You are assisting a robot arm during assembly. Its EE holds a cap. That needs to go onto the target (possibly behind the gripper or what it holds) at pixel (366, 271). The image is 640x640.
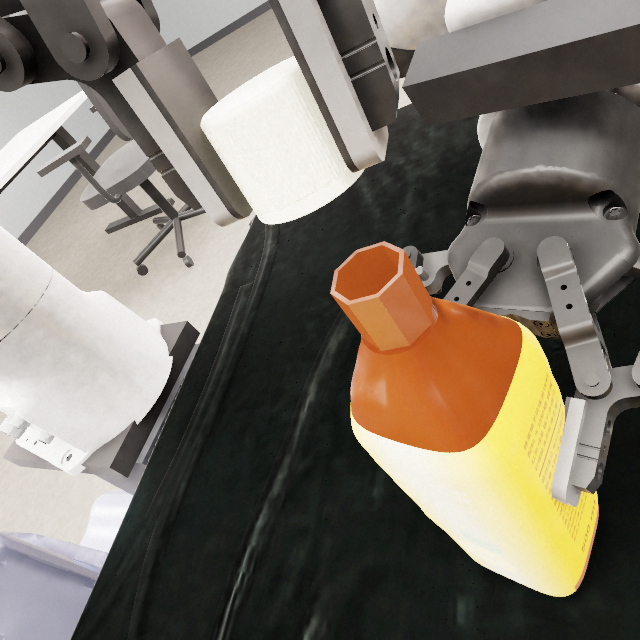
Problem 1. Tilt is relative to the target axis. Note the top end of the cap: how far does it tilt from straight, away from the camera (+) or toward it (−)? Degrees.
7°

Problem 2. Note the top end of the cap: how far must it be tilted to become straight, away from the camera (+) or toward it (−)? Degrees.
-7°

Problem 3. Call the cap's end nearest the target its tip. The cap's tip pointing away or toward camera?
toward

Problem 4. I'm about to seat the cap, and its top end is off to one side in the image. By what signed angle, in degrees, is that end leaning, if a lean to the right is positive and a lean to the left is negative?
4°
